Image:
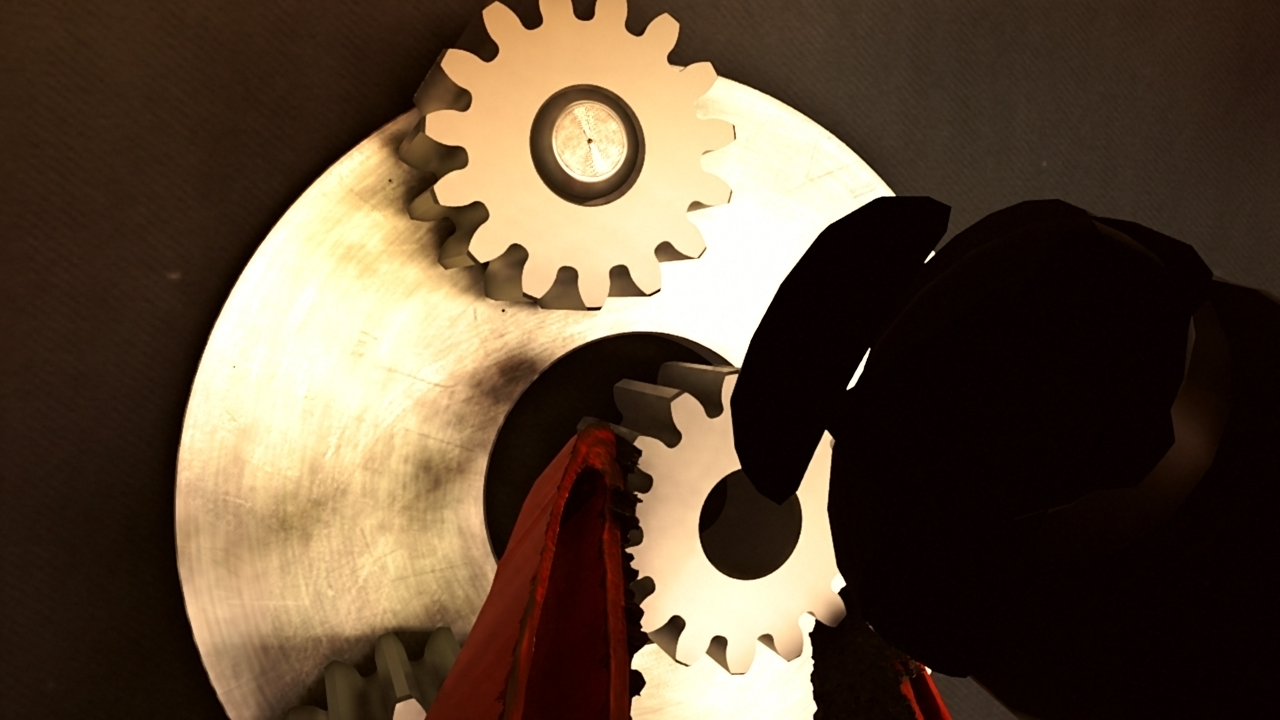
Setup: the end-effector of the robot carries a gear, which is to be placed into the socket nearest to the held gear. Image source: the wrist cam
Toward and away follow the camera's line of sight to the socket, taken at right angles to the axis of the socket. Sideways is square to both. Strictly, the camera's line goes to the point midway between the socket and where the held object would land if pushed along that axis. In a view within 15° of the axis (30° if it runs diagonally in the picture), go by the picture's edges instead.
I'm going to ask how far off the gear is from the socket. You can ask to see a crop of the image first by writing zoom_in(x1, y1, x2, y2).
zoom_in(360, 110, 970, 720)
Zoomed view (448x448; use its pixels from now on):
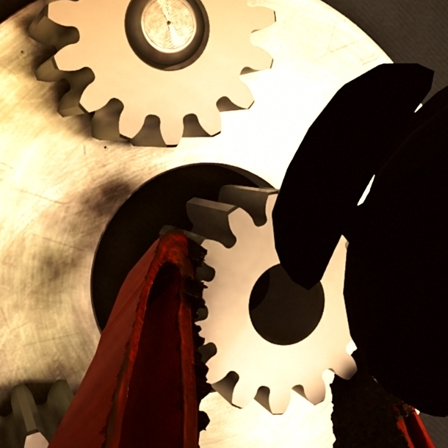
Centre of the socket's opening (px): (206, 279)
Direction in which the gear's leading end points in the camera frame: [-0.33, -0.05, 0.94]
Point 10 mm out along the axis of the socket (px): (223, 288)
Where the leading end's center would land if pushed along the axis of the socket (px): (234, 278)
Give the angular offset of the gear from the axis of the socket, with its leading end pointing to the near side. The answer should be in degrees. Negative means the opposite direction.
-1
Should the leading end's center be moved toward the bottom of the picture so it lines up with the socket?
Yes
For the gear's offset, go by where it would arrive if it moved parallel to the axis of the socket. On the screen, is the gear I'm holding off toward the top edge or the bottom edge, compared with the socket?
top
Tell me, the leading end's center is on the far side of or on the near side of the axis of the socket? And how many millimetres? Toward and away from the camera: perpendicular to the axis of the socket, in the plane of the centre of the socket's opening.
Far side, 5.9 mm
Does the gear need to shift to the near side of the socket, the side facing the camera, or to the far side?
near
